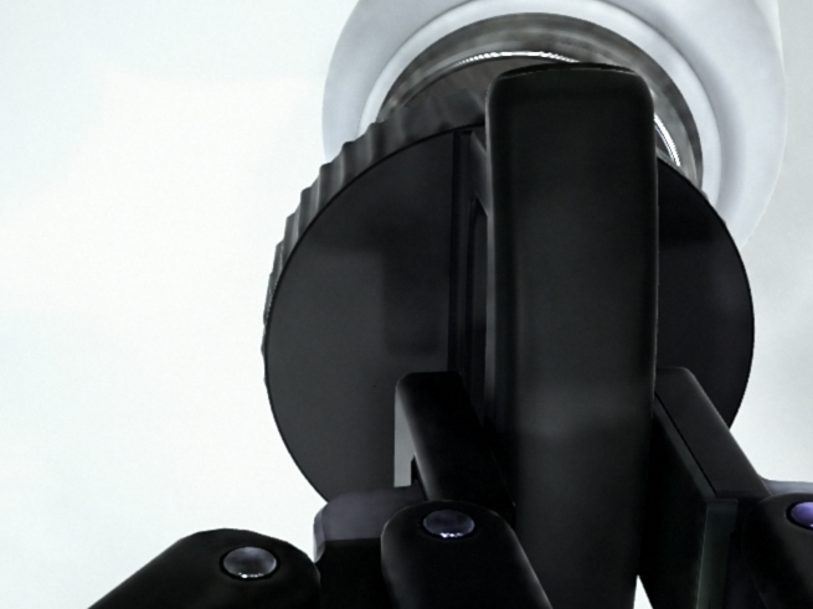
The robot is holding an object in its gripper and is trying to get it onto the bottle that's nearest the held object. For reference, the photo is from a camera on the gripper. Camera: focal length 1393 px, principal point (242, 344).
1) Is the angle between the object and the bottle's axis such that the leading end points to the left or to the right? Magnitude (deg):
Left, 14°

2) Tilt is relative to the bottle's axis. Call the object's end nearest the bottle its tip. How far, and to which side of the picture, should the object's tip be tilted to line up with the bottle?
14° to the right

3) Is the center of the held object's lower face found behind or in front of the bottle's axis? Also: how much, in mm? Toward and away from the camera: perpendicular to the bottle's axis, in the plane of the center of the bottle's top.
Behind, 0.3 mm

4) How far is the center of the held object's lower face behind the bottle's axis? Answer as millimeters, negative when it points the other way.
0.3

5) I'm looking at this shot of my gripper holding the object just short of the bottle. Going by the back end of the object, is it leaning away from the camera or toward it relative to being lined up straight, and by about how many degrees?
Toward the camera, 10°

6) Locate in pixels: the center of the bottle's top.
(519, 207)

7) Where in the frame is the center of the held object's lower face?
(486, 302)

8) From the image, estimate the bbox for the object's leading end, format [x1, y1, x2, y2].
[267, 84, 708, 495]

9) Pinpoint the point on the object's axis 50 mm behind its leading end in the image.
(540, 450)

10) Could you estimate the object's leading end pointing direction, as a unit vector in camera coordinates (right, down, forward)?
[0.03, -0.39, 0.92]

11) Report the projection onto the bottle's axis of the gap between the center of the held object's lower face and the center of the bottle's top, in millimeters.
36.5 mm

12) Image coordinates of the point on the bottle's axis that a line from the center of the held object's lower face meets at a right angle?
(488, 301)

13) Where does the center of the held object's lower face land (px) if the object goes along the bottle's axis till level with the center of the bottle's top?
(517, 208)

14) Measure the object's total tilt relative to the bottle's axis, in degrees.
17°
